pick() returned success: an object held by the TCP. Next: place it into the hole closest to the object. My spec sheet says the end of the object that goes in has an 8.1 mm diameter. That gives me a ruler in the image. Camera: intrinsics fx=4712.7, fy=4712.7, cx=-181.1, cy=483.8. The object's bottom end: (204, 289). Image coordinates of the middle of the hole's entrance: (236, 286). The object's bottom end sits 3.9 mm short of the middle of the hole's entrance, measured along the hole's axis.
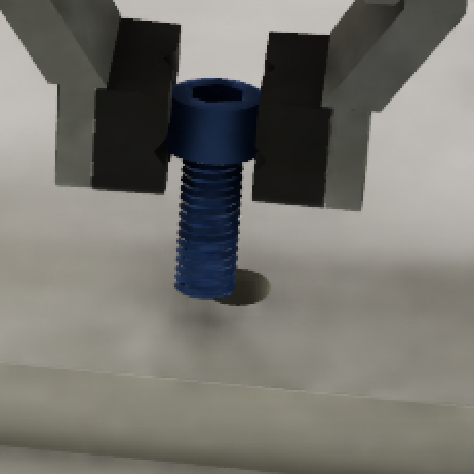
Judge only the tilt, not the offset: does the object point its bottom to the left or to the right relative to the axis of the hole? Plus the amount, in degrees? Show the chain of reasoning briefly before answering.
Bottom at (204, 289)
20 mm back along its center line: (213, 148)
If it were straight, that would be at (208, 161)
The difference has a component of 5.0 px to the right
At about 7.65 px/mm, that's 5.0 / 7.65 = 0.7 mm
Its rear end leans asin(0.7 / 20) = 2° that way, so its bottom points to the left
=> 2° left
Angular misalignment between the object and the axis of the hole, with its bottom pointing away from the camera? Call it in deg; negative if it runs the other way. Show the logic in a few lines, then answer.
If it were straight, the object would be seen about 57° from end-on
It's seen about 68° from end-on
Its rear end leans 68 - 57 = 11° further from the camera, so its bottom points nearer to the camera
=> -11
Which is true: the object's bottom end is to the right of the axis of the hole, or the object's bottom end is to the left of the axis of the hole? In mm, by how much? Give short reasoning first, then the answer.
Bottom at (204, 289), hole at (236, 286)
Gap along the axis ≈ 3.9 mm
Pushed straight in, it lands at (203, 313)
Its miss has a component of 31.9 px to the left
Scale that way ≈ 7.47 px/mm
Offset = 31.9 / 7.47 = 4.3 mm
=> 4.3 mm left
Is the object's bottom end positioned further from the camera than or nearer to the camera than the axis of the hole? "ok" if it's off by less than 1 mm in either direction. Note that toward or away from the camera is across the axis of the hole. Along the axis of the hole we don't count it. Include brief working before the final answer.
Bottom at (204, 289), hole at (236, 286)
Gap along the axis ≈ 3.9 mm
Pushed straight in, it lands at (203, 313)
Its miss has a component of 28.3 px nearer to the camera
Scale that way ≈ 4.08 px/mm
Offset = 28.3 / 4.08 = 6.9 mm
=> nearer
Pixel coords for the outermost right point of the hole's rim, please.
(270, 287)
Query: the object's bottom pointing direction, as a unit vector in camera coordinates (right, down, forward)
[-0.03, 0.91, 0.42]
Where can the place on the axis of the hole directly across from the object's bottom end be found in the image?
(237, 261)
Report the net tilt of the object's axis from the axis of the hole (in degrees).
11
